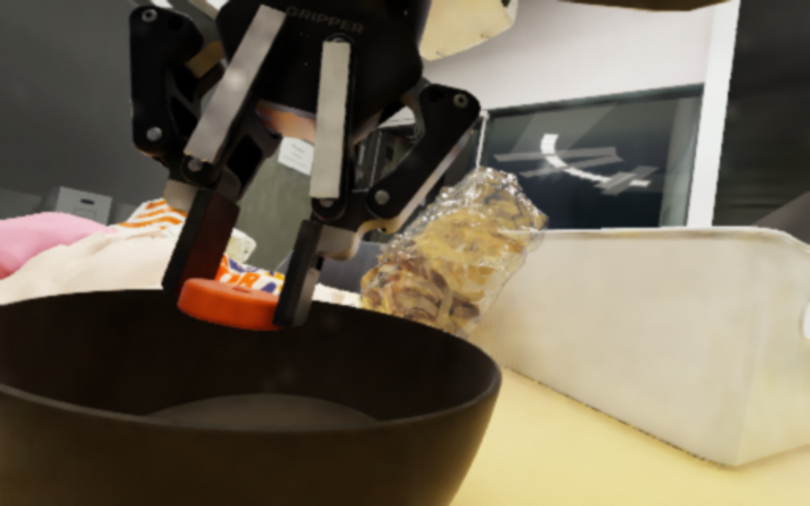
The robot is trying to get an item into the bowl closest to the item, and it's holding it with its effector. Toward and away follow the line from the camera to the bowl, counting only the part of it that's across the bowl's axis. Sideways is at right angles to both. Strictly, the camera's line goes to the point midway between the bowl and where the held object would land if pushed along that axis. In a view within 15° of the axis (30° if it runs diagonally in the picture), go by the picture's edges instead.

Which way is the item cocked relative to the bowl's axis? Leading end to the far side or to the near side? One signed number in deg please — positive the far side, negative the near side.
-2
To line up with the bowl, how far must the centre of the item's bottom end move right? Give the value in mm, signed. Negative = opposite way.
20.0
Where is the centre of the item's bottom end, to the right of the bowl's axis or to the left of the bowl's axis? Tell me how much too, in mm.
20.0 mm left
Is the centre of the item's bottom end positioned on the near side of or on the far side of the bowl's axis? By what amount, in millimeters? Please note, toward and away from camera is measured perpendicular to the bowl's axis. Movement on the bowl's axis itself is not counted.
Unclear from this view: somewhere between 17.0 mm to the near side and 4.0 mm to the near side. I'd look again from closer, or from another side.
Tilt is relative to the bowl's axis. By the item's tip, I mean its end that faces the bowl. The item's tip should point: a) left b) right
b
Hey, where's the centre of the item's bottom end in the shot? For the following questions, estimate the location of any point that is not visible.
(233, 317)
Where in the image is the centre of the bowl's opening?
(289, 324)
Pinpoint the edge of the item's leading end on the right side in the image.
(284, 327)
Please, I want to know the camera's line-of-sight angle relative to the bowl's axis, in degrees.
78
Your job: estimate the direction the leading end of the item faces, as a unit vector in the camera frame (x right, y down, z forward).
[-0.26, 0.96, -0.11]
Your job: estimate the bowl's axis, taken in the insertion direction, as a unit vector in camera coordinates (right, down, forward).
[-0.16, 0.99, -0.04]
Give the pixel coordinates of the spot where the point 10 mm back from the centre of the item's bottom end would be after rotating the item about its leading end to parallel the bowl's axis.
(238, 290)
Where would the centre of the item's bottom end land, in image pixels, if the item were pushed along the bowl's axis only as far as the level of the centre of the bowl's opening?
(232, 324)
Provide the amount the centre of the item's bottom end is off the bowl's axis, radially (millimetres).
21.5
